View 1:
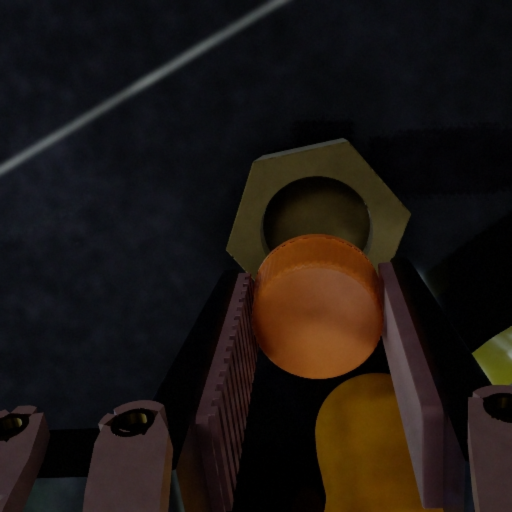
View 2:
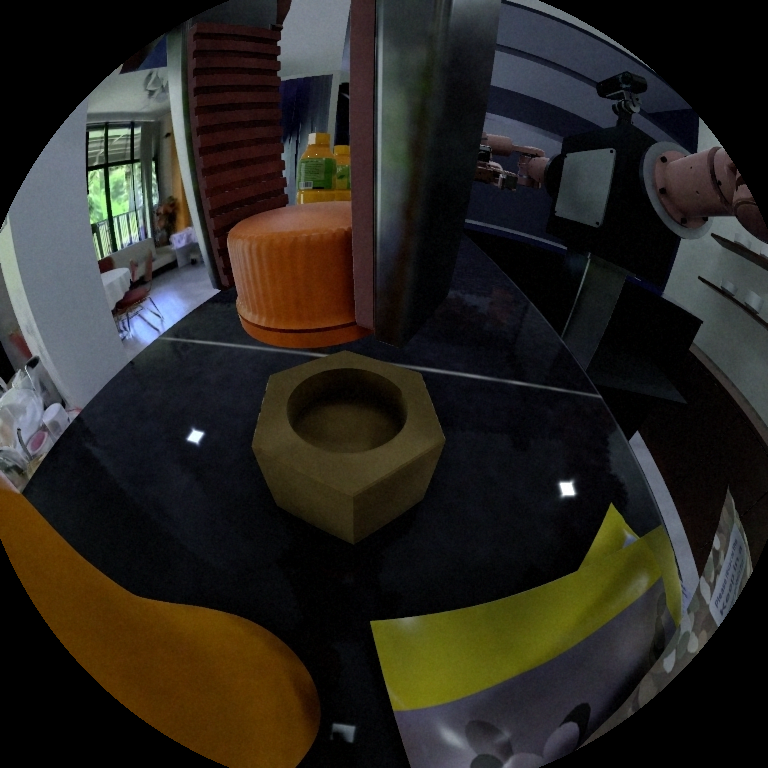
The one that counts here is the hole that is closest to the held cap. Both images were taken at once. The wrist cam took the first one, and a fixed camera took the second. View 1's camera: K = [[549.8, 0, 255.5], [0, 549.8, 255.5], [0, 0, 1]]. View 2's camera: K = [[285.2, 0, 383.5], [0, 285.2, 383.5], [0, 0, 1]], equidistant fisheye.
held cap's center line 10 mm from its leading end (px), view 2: [315, 251]
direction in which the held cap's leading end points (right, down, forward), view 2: [-0.03, 0.72, 0.70]
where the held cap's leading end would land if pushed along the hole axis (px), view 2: [326, 421]
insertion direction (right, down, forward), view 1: [0.11, -0.24, 0.97]
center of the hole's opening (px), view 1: [316, 232]
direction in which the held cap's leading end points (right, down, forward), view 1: [0.10, -0.34, 0.94]
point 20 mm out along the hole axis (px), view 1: [316, 246]
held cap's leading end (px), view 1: [316, 293]
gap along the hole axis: 35 mm
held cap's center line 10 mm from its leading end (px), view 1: [316, 310]

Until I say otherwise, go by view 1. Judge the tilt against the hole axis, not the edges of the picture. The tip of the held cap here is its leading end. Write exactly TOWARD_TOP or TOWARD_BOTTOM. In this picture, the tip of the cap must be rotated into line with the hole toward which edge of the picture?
TOWARD_BOTTOM

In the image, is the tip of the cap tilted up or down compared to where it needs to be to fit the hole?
up
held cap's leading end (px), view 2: [320, 299]

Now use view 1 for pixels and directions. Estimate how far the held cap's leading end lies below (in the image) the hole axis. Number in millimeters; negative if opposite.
9

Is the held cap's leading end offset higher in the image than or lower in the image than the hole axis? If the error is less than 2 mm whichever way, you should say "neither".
lower
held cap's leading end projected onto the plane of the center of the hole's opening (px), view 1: [316, 260]
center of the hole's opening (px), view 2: [347, 404]

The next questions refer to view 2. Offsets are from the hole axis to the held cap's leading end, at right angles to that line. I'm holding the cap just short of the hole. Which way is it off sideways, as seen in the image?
Left.

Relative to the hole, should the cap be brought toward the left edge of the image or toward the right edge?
It should be brought toward the right edge.
